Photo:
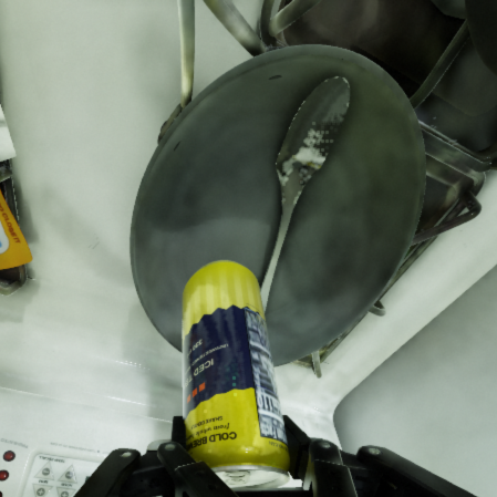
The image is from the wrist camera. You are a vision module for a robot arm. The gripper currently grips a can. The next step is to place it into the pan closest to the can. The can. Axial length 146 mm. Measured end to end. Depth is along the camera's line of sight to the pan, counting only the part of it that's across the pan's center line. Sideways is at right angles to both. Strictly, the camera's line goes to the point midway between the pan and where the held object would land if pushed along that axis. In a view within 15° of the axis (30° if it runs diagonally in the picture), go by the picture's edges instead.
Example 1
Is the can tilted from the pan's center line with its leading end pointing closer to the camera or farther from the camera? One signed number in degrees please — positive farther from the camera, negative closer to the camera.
-11
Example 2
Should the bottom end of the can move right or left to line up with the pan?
Right
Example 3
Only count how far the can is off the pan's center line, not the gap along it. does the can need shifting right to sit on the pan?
yes
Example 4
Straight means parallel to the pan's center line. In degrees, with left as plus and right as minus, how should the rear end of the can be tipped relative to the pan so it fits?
-2°
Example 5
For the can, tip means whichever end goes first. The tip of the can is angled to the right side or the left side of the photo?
It is angled to the right side.
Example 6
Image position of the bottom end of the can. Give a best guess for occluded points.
(219, 289)
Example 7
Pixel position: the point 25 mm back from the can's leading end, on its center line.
(221, 314)
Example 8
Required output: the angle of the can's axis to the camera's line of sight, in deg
39
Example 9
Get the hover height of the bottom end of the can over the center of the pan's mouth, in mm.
21.7
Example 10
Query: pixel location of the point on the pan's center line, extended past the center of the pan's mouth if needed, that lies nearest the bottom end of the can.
(266, 284)
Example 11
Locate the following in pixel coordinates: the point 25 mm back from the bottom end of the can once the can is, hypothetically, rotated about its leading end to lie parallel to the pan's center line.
(221, 308)
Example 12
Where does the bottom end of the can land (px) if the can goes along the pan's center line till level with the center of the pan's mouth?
(218, 275)
